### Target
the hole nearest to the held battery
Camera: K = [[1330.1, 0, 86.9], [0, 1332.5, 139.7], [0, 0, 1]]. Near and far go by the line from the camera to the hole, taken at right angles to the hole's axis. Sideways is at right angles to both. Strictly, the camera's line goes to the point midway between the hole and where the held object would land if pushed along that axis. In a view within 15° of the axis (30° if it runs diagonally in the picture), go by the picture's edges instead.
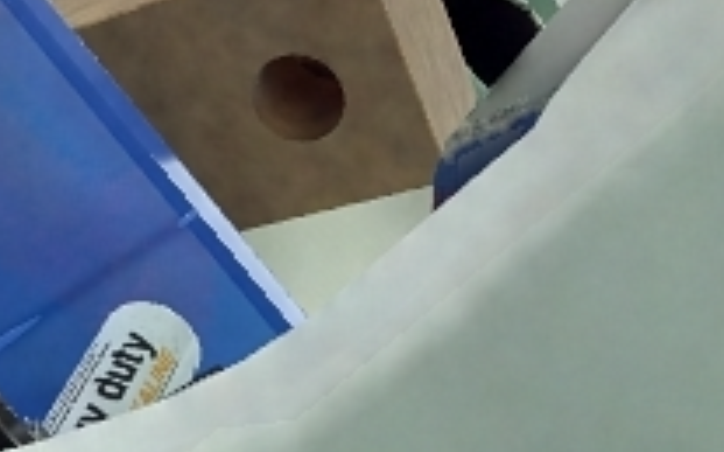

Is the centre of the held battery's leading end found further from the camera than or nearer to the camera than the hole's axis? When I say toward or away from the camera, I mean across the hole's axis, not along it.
Further
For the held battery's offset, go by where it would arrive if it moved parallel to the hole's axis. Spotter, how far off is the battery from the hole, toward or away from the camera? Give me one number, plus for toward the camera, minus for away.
-8.3 mm
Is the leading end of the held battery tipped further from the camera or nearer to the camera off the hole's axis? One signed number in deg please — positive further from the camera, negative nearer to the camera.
-3
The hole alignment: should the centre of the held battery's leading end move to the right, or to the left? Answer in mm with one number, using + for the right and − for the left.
0.3
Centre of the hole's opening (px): (297, 98)
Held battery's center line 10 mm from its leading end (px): (128, 386)
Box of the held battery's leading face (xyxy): [106, 299, 202, 383]
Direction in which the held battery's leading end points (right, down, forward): [0.37, -0.47, 0.80]
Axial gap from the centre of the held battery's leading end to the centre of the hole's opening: 70.2 mm
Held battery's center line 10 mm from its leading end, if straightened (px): (129, 382)
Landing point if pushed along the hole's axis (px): (275, 133)
